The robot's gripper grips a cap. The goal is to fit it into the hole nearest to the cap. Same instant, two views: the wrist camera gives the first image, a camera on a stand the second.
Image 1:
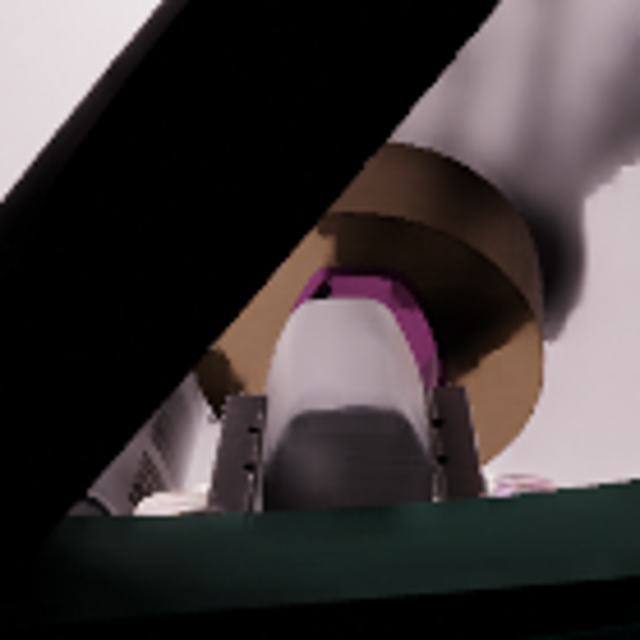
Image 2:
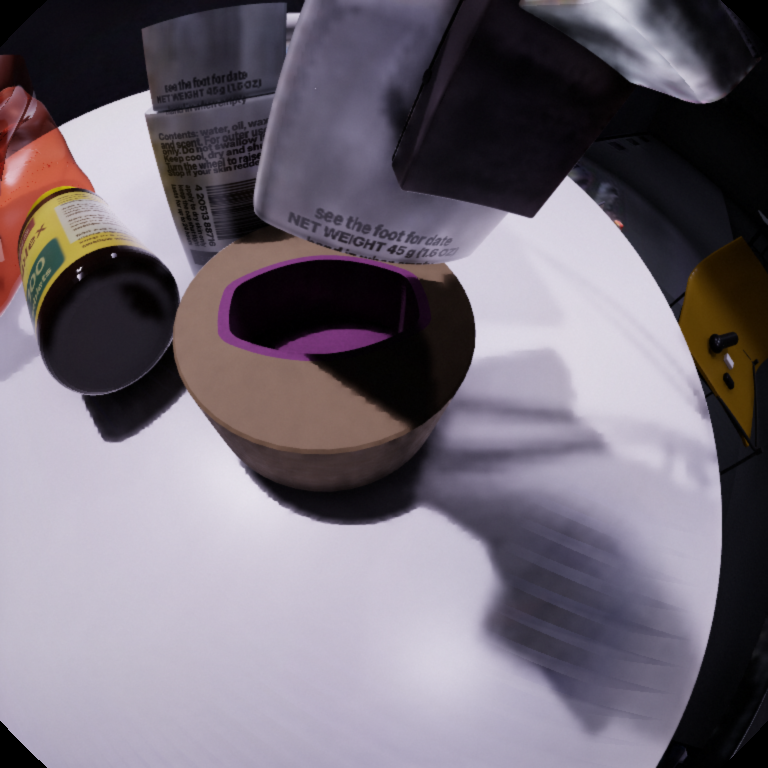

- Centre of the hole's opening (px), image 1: (364, 367)
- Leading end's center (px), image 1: (343, 408)
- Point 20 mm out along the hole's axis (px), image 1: (354, 426)
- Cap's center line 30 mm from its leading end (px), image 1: (349, 485)
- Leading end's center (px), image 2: (372, 206)
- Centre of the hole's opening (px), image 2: (323, 300)
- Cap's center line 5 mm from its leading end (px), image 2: (381, 188)
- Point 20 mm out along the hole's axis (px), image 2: (323, 235)
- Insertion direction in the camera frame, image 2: [-0.12, 0.50, 0.86]
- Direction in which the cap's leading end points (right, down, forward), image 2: [-0.37, 0.37, 0.85]
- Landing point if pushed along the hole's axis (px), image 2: (361, 295)
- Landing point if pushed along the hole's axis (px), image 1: (358, 331)
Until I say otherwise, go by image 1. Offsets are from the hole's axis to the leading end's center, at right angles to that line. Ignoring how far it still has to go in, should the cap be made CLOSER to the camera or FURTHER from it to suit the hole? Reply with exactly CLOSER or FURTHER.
FURTHER
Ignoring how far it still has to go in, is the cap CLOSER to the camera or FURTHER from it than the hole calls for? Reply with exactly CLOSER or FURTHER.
CLOSER
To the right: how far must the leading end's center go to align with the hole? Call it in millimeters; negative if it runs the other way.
+2.7
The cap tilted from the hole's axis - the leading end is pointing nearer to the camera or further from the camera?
Further
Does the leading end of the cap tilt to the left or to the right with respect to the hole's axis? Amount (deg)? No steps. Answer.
Left, 6 degrees
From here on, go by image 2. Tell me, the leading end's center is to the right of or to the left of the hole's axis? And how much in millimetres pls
Right, 9.4 mm
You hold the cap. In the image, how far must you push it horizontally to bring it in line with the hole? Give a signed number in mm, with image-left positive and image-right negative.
+9.4 mm
